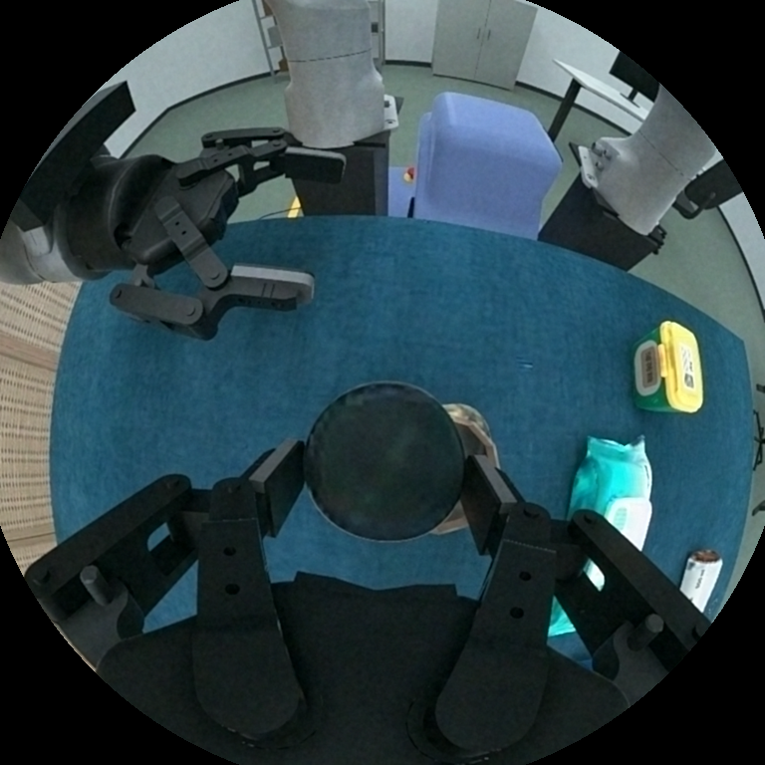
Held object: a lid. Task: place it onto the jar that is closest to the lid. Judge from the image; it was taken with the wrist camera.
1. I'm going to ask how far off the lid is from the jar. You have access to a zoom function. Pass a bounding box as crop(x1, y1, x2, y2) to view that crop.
crop(170, 270, 560, 660)
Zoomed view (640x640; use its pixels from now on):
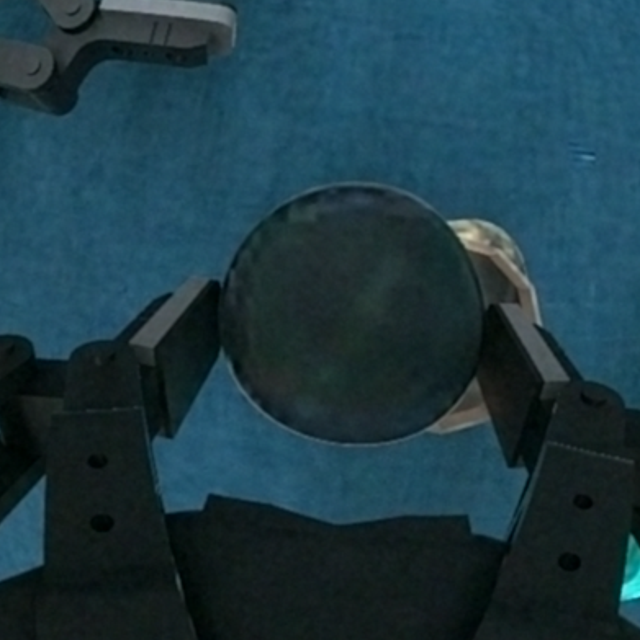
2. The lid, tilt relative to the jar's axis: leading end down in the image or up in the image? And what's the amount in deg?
16° up
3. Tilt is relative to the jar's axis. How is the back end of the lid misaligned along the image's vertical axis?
Tilted down
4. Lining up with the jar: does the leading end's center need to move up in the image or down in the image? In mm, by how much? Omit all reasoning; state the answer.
9.8 mm down
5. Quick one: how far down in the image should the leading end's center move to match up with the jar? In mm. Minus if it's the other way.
+9.8
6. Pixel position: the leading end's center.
(355, 311)
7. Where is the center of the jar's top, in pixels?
(448, 337)
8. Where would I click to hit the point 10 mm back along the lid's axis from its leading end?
(354, 326)
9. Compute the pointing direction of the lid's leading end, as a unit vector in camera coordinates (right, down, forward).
[0.03, -0.09, 1.00]
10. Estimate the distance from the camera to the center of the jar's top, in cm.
14.1 cm
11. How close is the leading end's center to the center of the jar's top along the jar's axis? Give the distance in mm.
Can't tell exactly when looking along the axis: probably 12 to 27 mm. A look from the side would help.
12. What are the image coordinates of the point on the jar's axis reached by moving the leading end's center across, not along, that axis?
(460, 345)
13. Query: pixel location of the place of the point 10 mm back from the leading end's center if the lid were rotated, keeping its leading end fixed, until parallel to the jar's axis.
(356, 315)
